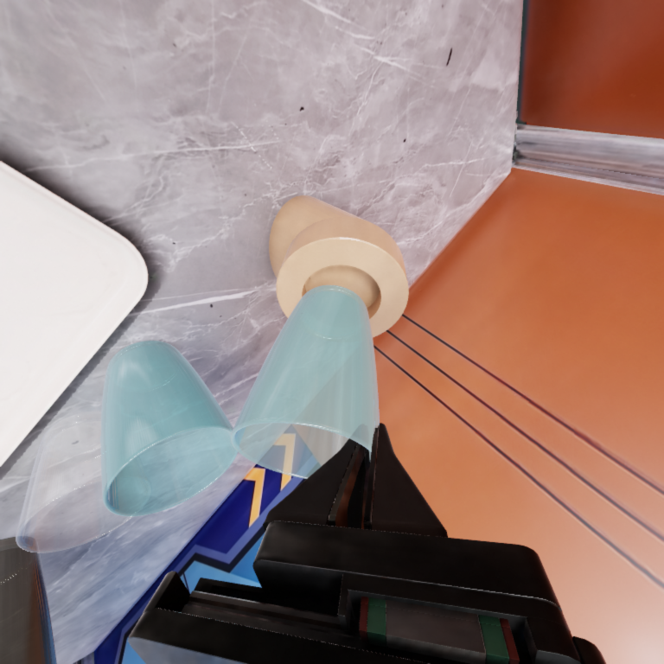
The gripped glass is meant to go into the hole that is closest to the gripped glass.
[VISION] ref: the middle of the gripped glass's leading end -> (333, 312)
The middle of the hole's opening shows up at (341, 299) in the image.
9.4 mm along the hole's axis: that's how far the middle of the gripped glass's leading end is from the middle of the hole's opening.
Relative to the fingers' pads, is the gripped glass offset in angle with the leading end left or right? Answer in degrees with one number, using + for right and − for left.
1

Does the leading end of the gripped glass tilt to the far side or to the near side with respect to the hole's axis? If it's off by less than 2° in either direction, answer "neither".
neither

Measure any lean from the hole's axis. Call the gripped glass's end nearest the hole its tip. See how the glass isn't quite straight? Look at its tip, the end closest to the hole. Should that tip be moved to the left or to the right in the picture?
Left

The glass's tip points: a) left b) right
b

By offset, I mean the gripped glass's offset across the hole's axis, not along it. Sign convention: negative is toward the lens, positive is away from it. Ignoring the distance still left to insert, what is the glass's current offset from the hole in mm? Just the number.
6.8

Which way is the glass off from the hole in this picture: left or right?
left

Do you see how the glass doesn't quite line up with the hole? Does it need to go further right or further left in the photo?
It needs to go further right.

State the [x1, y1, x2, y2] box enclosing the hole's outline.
[302, 264, 380, 327]

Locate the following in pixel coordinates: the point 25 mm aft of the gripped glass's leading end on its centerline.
(328, 334)

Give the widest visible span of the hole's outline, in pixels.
79 px

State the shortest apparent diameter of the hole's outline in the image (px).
62 px

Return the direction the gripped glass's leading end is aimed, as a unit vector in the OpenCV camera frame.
[0.14, -0.72, 0.68]

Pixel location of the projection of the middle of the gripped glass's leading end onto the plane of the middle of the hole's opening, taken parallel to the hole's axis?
(333, 304)

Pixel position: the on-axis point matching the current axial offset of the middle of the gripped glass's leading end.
(340, 306)
